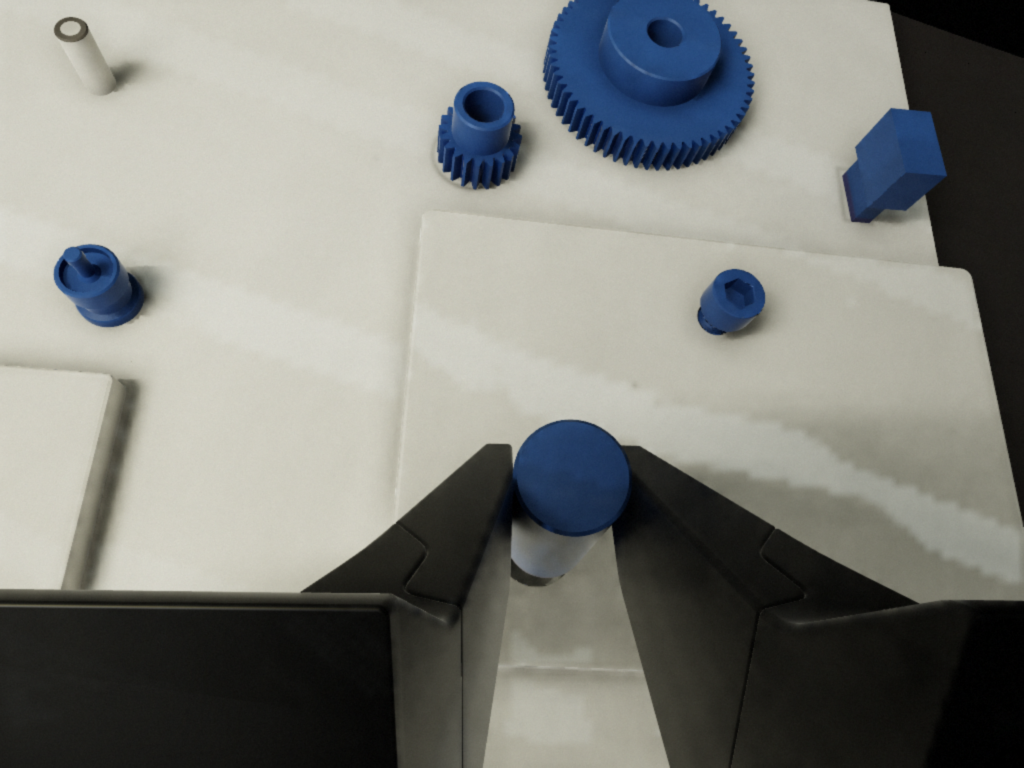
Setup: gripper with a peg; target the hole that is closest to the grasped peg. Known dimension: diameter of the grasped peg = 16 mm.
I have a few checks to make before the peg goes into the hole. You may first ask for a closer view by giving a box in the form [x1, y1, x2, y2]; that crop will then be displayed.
[470, 390, 740, 660]
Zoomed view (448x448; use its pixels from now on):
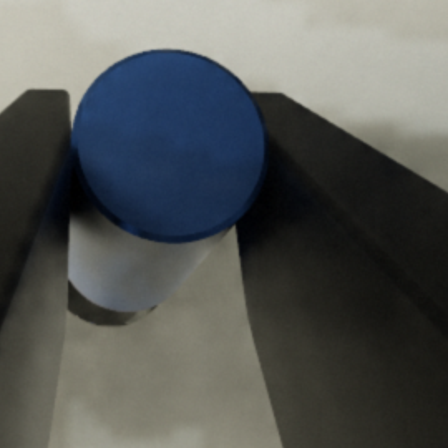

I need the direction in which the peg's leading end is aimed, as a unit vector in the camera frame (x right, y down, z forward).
[-0.03, 0.37, 0.93]

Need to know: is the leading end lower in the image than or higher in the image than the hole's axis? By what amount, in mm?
0 mm

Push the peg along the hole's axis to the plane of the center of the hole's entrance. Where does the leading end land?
(107, 256)

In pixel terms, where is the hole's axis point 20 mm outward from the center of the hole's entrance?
(140, 236)

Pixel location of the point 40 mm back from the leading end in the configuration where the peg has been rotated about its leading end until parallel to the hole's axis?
(210, 181)

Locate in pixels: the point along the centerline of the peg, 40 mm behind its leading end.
(159, 167)

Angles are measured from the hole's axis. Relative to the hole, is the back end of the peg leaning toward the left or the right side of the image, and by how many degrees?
Toward the left side, 6.3 degrees

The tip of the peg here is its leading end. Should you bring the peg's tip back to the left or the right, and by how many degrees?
The left, 6.3°

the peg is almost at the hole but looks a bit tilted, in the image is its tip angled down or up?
its tip is angled down.

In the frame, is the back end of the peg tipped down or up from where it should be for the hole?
up

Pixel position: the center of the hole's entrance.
(110, 257)

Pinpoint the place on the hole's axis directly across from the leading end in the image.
(129, 244)

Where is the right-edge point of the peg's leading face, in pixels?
(193, 243)

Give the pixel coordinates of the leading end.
(125, 243)

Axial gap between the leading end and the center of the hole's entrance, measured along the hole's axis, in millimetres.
Can't tell exactly from nearly end-on: about 6 to 23 mm. A look from the side would settle it.

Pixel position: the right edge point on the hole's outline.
(174, 259)
